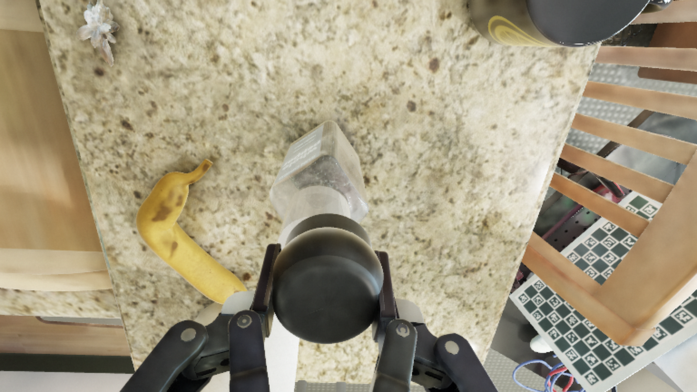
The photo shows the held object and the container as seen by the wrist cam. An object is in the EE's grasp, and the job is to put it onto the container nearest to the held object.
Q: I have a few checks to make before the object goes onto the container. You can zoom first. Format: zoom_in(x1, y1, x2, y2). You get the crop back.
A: zoom_in(240, 190, 430, 380)
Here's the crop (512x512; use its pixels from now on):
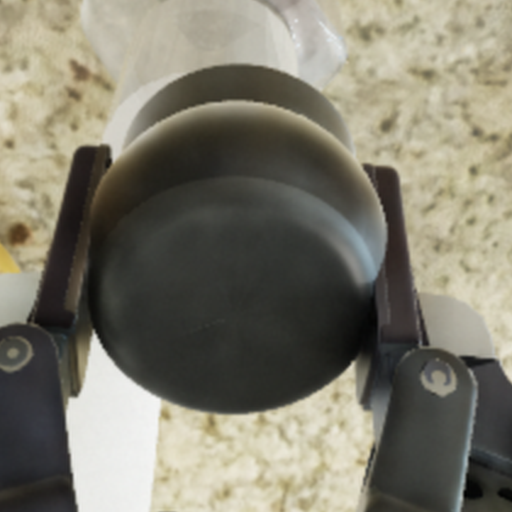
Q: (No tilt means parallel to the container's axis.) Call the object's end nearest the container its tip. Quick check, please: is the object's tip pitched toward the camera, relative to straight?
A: No
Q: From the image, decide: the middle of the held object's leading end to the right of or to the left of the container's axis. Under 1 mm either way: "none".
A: right
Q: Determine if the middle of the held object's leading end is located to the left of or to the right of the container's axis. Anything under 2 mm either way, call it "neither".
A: right
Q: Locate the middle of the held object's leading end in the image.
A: [239, 169]
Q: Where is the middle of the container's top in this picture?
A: [203, 160]
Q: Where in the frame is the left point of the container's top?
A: [99, 155]
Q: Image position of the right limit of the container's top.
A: [306, 166]
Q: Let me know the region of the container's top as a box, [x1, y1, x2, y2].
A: [100, 71, 305, 242]
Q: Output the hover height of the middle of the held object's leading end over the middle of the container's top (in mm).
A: 3 mm
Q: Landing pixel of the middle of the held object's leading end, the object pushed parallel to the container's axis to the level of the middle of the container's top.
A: [239, 162]
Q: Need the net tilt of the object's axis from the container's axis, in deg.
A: 3°
